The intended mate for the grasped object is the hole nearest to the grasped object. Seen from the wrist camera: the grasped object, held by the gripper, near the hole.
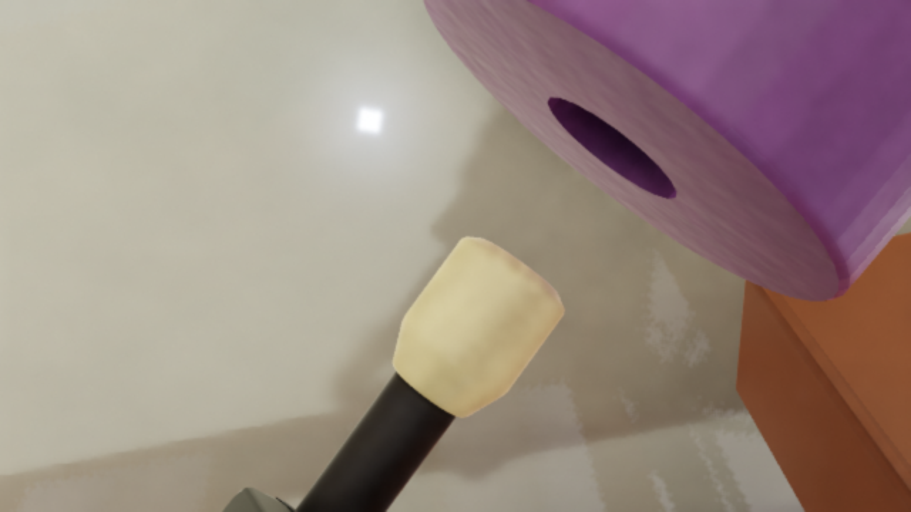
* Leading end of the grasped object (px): (520, 265)
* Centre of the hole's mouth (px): (610, 149)
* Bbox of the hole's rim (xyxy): [547, 97, 676, 198]
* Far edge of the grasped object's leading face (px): (517, 268)
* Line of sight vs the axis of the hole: 78°
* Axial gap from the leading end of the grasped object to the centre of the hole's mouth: 14.6 mm
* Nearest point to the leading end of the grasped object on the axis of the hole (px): (517, 263)
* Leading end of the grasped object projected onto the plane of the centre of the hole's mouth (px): (612, 150)

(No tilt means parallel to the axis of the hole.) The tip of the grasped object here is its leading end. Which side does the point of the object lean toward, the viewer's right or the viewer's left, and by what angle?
The viewer's left, 3°

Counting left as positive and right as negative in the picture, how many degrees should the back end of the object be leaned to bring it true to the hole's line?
3°

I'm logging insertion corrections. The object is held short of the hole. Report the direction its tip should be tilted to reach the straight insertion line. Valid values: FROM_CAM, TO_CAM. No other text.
TO_CAM

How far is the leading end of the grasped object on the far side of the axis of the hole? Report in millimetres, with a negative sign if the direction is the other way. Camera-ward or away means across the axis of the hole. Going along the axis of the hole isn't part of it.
-0.1
